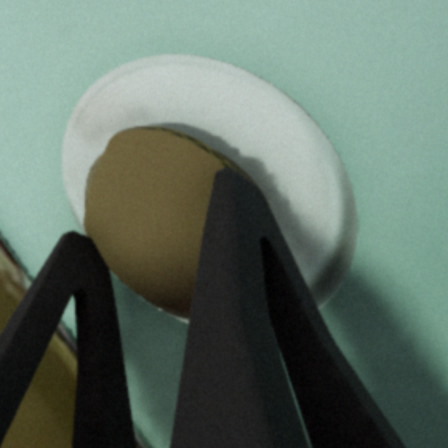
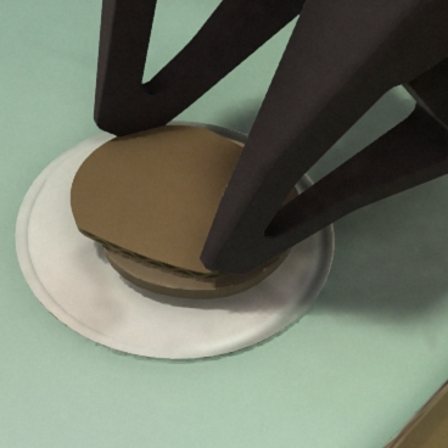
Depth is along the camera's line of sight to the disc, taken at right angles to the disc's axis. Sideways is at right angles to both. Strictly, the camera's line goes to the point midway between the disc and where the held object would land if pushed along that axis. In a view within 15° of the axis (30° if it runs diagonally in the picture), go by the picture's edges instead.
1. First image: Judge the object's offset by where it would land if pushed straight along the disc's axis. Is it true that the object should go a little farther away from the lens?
Yes

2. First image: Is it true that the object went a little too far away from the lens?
No

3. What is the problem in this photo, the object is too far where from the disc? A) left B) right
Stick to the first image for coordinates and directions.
A

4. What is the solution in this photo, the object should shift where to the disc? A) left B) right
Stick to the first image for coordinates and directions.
B

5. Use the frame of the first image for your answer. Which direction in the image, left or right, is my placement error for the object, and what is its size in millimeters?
Left, 3 mm
